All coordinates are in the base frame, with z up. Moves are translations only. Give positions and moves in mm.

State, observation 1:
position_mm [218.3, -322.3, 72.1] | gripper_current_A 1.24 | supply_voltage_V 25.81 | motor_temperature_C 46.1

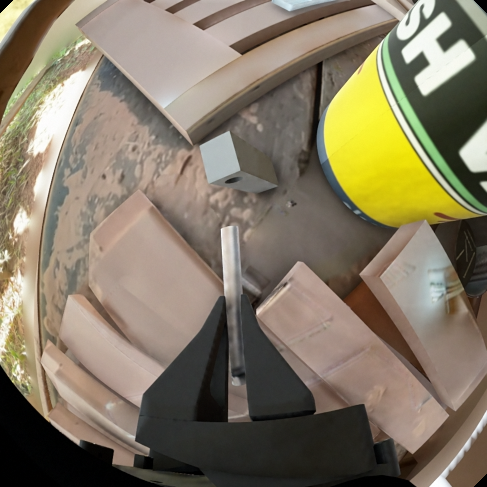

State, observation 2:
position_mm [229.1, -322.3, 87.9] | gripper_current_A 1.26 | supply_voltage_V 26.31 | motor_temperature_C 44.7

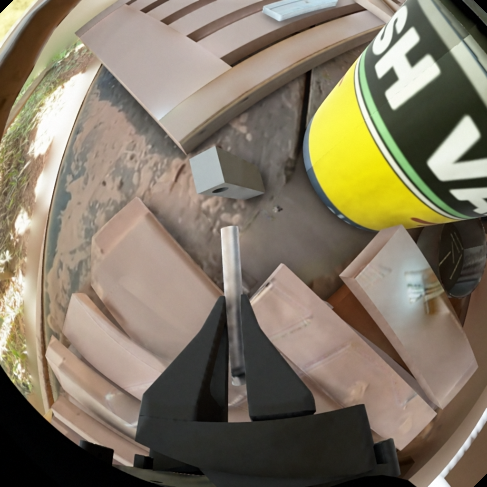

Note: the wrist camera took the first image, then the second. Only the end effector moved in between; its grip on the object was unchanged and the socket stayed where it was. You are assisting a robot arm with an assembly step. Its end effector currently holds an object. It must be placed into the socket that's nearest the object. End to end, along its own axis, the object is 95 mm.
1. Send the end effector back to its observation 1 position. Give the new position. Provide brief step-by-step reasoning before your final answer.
Now at [229.1, -322.3, 87.9]
Move by [-10.8, 0.0, -15.8]
x: 229.1 - 10.8 = 218.3
y: -322.3 + 0.0 = -322.3
z: 87.9 - 15.8 = 72.1
=> [218.3, -322.3, 72.1]
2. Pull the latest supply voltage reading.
26.31 V
